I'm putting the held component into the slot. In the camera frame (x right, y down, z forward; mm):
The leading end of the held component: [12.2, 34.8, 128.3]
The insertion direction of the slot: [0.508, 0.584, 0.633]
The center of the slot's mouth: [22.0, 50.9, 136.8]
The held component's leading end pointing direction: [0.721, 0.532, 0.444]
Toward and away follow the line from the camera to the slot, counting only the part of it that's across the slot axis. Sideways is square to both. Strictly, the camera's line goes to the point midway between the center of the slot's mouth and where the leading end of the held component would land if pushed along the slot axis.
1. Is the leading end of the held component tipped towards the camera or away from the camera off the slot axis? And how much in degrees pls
14 degrees towards
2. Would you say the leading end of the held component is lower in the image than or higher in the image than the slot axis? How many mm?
4.1 mm higher
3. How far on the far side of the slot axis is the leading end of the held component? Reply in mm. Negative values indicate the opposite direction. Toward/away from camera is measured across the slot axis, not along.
4.5
